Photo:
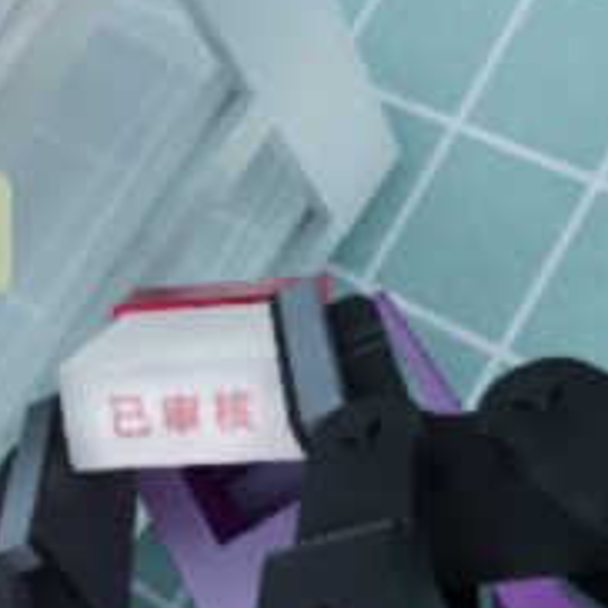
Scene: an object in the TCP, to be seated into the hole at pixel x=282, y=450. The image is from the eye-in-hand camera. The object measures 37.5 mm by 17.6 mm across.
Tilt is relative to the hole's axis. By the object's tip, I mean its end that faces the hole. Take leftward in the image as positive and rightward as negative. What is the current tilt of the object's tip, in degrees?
10°
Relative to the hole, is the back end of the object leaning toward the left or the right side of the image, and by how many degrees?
Toward the right side, 10 degrees
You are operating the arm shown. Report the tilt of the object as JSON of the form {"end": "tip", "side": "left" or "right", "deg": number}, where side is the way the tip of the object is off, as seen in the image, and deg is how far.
{"end": "tip", "side": "left", "deg": 10}
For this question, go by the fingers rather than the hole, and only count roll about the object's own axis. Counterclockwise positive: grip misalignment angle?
-20°
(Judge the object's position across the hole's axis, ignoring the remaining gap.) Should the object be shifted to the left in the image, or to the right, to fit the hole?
It should be shifted to the right.
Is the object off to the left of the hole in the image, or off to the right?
It's off to the left.
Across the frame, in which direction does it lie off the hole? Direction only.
left
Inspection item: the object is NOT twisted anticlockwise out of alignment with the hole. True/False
True
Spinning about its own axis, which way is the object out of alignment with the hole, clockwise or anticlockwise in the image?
It's out clockwise.
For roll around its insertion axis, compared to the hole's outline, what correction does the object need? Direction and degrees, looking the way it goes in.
Counterclockwise 30°
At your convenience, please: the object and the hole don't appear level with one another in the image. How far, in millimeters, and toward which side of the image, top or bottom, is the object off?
Toward the top, 22.9 mm
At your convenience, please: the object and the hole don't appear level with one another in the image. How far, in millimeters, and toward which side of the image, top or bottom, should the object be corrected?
Toward the bottom, 22.9 mm
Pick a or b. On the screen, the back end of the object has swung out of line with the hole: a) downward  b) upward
a
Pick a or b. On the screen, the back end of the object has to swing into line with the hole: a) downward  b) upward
b
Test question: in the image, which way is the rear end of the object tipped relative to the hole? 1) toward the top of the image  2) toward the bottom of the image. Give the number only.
2
